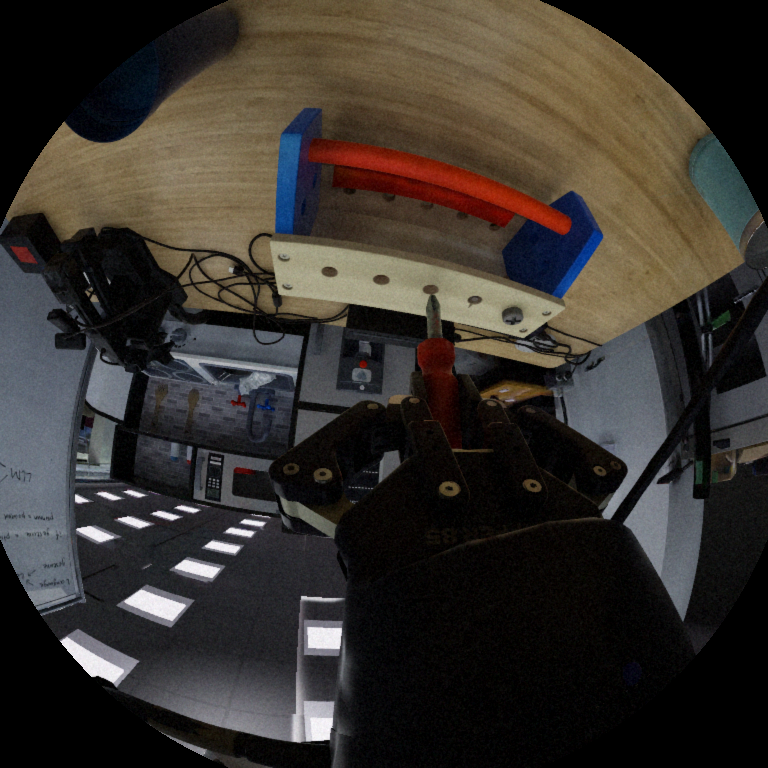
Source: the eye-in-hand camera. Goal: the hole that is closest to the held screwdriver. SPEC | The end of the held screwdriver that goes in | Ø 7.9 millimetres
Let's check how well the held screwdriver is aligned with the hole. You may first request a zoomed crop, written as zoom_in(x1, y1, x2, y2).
zoom_in(390, 260, 490, 360)
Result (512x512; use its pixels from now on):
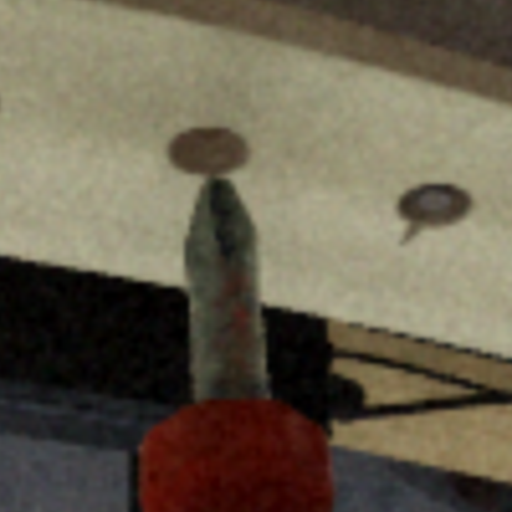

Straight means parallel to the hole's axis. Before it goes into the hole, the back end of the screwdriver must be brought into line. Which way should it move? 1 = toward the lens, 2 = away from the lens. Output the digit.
2

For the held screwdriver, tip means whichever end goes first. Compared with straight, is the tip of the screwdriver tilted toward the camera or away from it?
The tip is tilted 13° away from the camera.

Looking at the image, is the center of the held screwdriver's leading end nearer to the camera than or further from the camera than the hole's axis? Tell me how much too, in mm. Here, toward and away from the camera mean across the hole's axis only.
3.8 mm nearer

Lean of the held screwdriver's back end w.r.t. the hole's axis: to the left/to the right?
right
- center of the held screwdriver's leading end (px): [216, 185]
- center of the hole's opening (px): [208, 152]
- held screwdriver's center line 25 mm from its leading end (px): [225, 304]
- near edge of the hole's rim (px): [207, 129]
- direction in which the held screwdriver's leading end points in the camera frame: [0.06, -0.86, 0.50]
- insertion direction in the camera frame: [0.06, -0.95, 0.30]
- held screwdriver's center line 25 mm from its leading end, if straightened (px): [219, 327]
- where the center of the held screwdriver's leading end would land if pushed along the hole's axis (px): [214, 138]
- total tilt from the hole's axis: 13°
